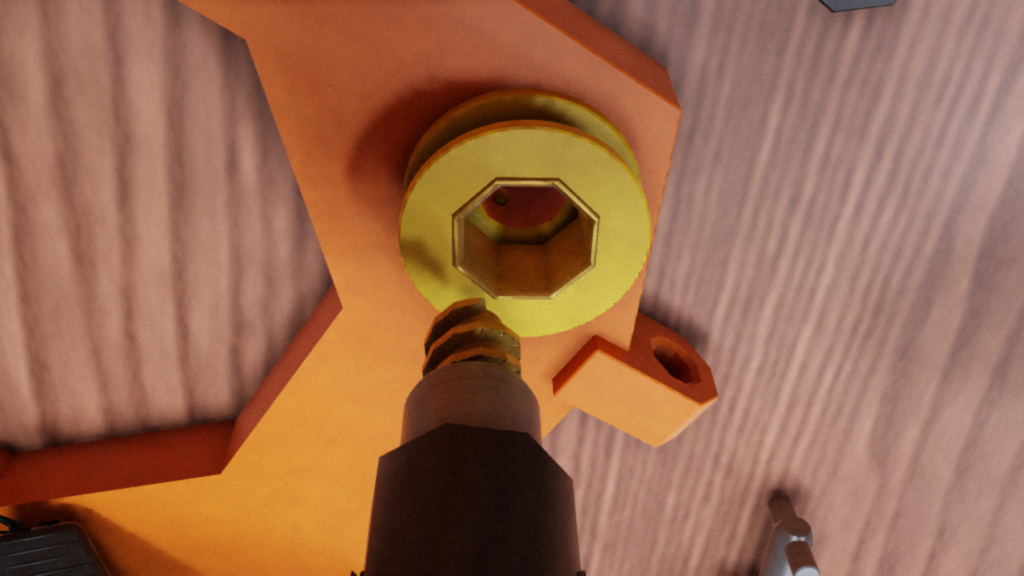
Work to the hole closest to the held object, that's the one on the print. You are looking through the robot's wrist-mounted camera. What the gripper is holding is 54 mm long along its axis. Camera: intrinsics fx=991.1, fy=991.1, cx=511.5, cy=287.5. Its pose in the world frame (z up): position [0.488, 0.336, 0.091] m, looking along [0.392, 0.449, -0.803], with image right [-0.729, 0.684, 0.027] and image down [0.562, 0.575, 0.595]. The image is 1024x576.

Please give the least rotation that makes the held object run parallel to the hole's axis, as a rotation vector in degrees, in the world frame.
[0, 0, 0]

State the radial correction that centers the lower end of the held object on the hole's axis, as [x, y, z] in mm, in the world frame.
[-9.6, -0.1, 0.0]

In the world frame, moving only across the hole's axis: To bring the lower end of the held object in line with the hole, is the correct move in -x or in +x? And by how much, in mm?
9.6 mm -x

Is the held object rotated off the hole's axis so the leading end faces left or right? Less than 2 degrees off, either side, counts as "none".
none

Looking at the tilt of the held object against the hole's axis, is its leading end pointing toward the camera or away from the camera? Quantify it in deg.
0.2 degrees toward

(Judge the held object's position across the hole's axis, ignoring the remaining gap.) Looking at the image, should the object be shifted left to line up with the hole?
No

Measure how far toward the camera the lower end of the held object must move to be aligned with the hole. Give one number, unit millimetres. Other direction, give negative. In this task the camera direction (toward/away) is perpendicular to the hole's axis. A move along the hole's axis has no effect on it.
6.5

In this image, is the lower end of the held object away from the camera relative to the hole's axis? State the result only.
yes
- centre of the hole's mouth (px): (524, 242)
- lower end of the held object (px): (473, 330)
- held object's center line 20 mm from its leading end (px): (471, 441)
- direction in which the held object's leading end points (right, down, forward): [-0.02, -0.60, 0.80]
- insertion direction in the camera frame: [-0.03, -0.59, 0.80]
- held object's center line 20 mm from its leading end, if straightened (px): (472, 440)
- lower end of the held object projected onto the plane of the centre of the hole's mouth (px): (473, 283)
